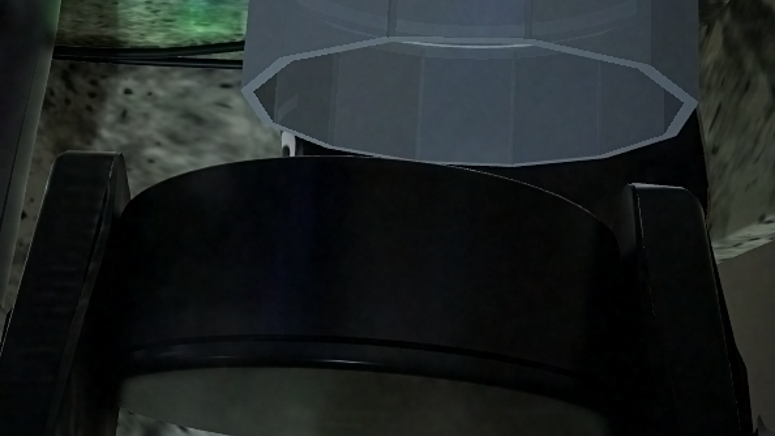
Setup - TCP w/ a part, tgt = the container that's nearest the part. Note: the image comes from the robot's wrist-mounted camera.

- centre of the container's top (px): (462, 113)
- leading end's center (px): (365, 247)
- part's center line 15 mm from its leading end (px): (358, 380)
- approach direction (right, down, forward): [0.08, -0.97, 0.22]
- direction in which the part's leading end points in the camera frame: [0.08, -0.93, 0.35]
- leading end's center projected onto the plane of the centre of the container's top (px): (374, 115)
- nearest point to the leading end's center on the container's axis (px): (455, 249)

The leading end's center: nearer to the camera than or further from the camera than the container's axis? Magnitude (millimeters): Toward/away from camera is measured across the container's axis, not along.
further, 3 mm

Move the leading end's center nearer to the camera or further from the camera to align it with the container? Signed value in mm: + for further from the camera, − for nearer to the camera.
-3

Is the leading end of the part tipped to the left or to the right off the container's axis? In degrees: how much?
left, 1°

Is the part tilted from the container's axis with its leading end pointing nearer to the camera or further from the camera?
further

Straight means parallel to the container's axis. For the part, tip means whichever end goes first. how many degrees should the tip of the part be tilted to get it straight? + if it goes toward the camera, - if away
+8°
